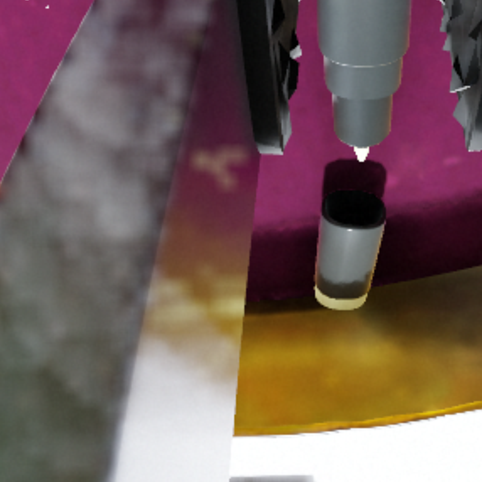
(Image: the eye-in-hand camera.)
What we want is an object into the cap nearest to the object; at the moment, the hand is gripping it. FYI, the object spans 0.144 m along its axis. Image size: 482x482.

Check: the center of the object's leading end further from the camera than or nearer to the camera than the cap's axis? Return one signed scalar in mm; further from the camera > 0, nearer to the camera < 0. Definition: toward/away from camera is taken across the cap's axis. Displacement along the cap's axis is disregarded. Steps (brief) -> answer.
Leading end at (361, 159), cap at (354, 207)
Gap along the axis ≈ 17.4 mm
Pushed straight in, it lands at (350, 227)
Its miss has a component of 20.5 px nearer to the camera
Scale that way ≈ 3.03 px/mm
Offset = 20.5 / 3.03 = 6.8 mm
=> -6.8

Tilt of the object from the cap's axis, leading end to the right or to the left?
right

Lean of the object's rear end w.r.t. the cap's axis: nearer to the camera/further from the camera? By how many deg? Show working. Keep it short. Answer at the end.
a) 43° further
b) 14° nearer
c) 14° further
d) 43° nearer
If it were straight, the object would be seen about 55° from end-on
It's seen about 41° from end-on
Its rear end leans 55 - 41 = 14° nearer to the camera, so its leading end points further from the camera
=> b
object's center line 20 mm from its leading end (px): (362, 82)
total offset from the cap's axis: 6.8 mm
